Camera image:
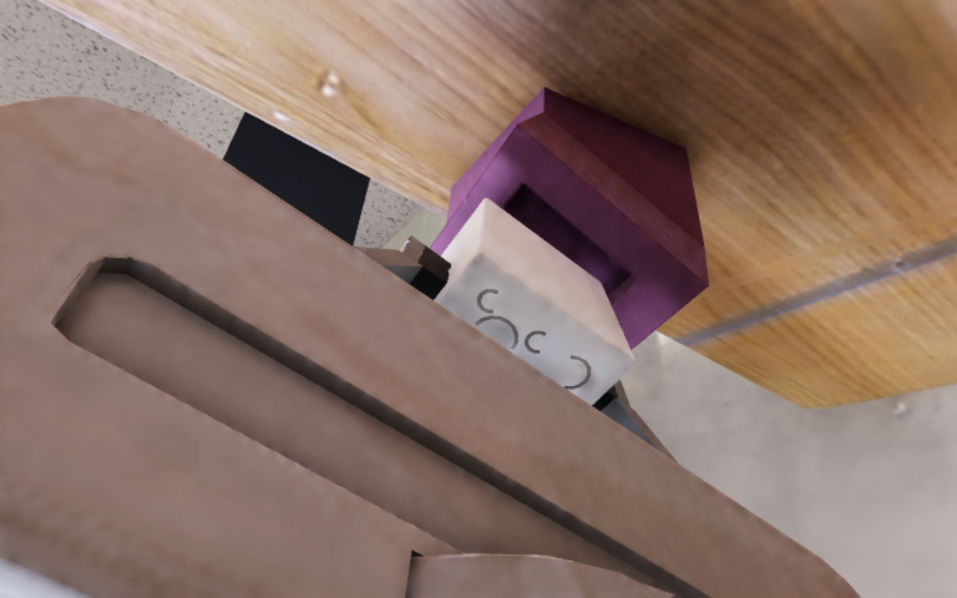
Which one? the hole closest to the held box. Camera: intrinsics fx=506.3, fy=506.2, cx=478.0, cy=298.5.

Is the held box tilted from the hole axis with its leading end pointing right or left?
left

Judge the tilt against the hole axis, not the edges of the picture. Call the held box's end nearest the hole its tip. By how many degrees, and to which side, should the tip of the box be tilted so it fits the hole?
18° to the right

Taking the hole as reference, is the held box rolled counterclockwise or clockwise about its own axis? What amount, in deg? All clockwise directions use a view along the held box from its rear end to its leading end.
clockwise, 1°

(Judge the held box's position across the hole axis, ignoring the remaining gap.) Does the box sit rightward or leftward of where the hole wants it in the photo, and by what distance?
Leftward, 8.3 mm
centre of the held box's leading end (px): (500, 294)
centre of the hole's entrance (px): (533, 281)
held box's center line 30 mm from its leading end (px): (500, 335)
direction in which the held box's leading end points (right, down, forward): [0.04, -0.43, 0.90]
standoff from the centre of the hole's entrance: 16.5 mm
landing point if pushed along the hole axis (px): (512, 277)
